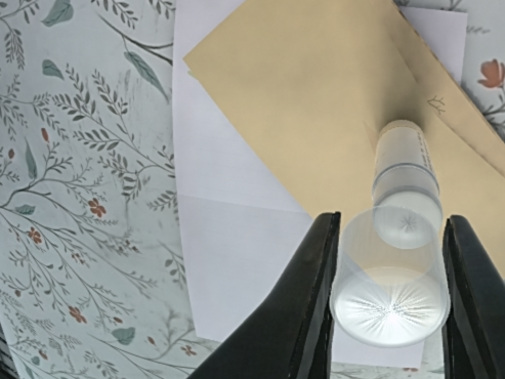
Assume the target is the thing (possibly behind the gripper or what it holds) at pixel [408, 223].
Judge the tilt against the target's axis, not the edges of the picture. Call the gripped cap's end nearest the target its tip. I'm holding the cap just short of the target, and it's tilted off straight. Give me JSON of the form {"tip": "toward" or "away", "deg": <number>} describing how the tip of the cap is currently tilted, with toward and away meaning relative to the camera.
{"tip": "toward", "deg": 2}

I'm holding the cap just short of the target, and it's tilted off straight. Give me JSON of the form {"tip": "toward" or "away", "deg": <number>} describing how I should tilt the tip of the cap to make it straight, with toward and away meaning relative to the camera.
{"tip": "away", "deg": 2}

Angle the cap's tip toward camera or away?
away

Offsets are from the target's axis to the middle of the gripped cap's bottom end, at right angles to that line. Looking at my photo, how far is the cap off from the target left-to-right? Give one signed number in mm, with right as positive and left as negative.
-5.5 mm

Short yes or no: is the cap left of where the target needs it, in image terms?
Yes

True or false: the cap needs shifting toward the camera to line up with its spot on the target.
False

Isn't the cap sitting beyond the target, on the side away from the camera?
No

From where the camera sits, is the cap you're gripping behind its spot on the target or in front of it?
In front
